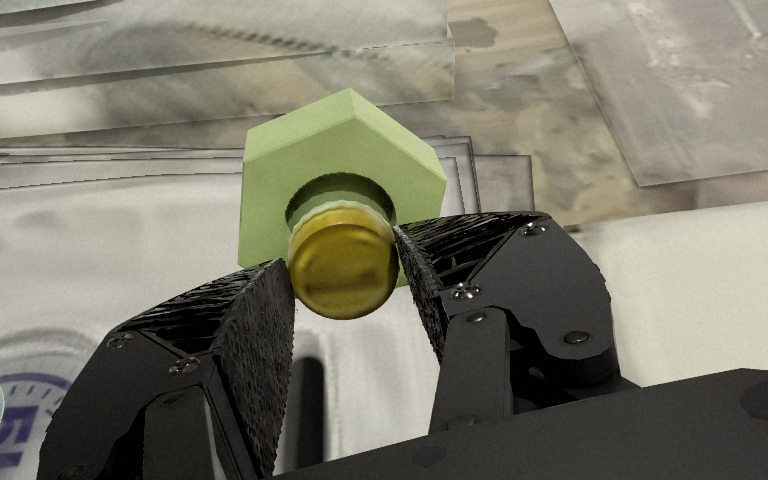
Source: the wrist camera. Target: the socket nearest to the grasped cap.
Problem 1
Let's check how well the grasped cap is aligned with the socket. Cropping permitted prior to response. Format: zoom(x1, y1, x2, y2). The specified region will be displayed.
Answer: zoom(230, 90, 450, 310)
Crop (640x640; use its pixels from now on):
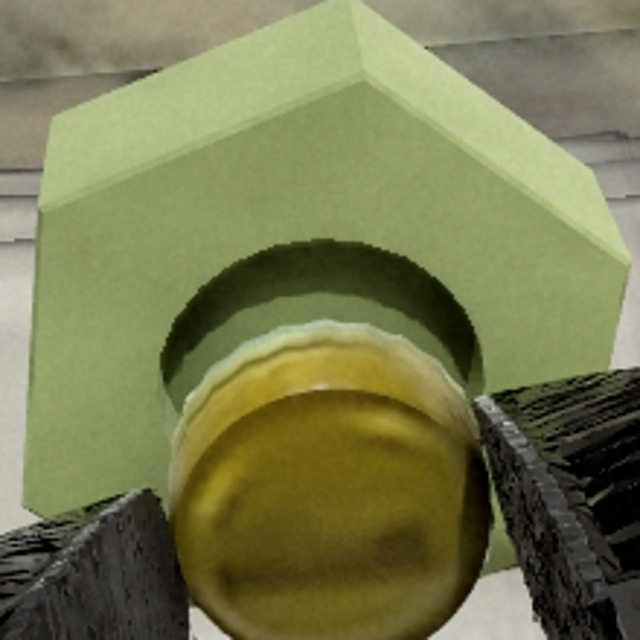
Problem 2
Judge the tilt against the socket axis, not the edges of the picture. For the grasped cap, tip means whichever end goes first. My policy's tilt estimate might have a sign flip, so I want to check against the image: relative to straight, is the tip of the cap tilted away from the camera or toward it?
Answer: The tip is tilted away from the camera.
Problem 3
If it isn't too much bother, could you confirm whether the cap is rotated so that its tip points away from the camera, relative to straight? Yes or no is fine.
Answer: Yes
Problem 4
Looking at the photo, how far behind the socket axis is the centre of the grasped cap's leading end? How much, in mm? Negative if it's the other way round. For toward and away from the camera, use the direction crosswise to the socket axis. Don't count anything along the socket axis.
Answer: -1.6
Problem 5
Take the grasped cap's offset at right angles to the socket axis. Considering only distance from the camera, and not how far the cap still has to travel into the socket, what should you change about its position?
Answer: Move it farther from the camera
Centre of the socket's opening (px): (322, 388)
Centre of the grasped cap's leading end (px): (326, 466)
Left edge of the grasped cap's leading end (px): (169, 484)
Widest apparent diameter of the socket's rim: 329 px
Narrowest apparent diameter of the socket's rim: 286 px
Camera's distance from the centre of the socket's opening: 19.7 cm
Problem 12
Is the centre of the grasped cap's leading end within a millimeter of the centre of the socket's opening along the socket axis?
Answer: No
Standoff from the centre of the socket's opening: 17.3 mm
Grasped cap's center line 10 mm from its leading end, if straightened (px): (333, 526)
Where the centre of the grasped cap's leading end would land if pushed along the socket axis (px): (316, 375)
